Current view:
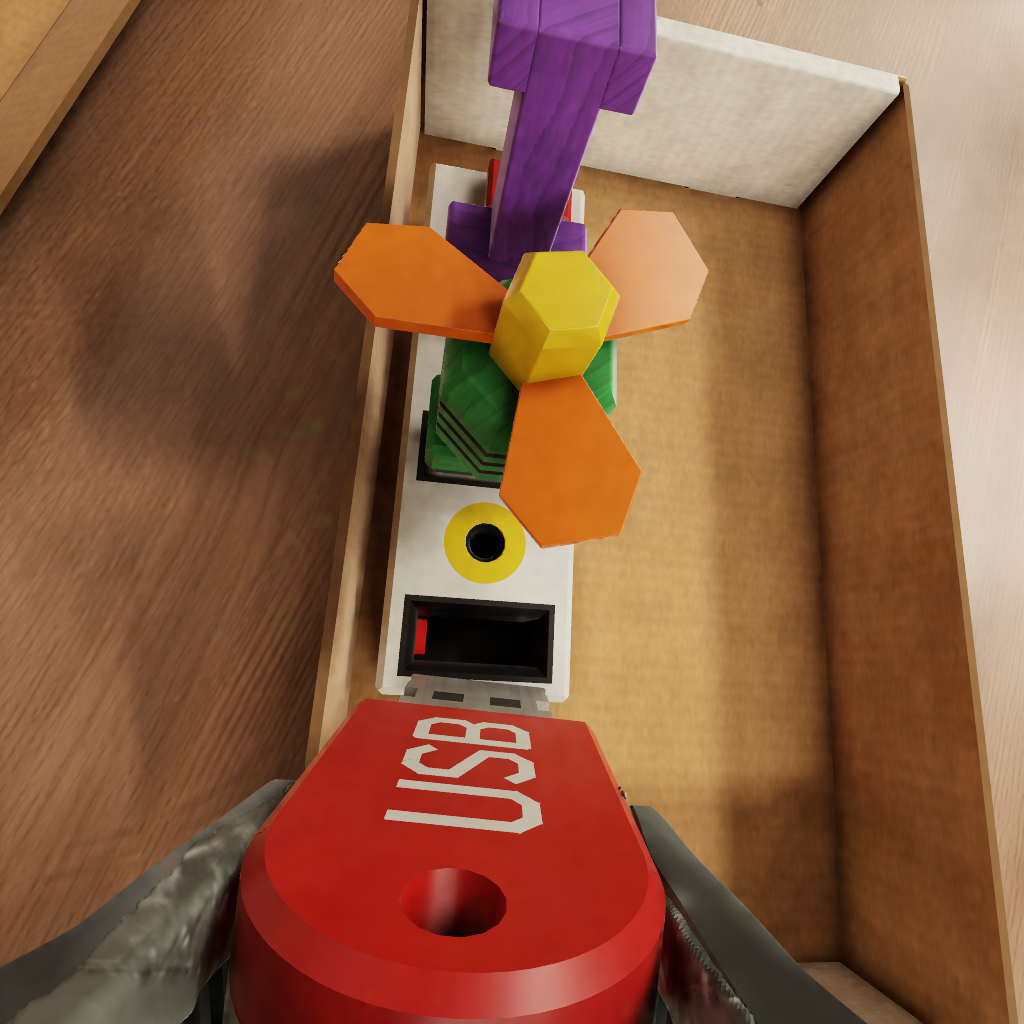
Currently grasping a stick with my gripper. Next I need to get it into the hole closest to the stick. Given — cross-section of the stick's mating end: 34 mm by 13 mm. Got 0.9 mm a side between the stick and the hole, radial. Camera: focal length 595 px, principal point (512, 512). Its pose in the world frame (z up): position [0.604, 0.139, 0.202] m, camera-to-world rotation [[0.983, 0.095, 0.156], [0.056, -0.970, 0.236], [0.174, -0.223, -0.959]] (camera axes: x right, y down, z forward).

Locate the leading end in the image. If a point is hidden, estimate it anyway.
(476, 704)
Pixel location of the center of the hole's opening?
(478, 639)
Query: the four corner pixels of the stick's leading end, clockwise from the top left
(414, 672), (543, 686), (538, 735), (408, 721)
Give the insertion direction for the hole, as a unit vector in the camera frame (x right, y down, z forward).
[-0.17, 0.22, 0.96]
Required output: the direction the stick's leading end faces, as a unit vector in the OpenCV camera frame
[-0.03, 0.02, 1.00]
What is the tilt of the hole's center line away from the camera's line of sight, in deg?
7
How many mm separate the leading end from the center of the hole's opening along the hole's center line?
Unclear from nearly end-on: about 7 to 25 mm. A look from the side would help.
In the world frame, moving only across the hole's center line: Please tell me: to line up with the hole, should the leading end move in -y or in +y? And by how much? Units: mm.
16.5 mm +y
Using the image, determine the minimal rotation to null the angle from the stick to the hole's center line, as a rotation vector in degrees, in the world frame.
[-13, 8, 0]
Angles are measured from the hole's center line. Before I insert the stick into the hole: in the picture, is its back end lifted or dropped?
Dropped
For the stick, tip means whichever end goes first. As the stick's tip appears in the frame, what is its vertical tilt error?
Tip tilted up
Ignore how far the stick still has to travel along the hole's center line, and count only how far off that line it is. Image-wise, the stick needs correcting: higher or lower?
Higher
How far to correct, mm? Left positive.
-1.6 mm
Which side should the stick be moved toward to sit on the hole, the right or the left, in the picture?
right
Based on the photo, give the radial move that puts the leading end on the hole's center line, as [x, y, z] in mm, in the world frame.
[0.7, 16.5, 0.0]
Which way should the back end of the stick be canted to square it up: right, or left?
It should be canted right.
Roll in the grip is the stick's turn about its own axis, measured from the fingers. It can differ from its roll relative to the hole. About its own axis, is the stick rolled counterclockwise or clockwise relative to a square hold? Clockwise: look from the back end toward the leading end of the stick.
Clockwise
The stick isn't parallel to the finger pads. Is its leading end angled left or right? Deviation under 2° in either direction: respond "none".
none
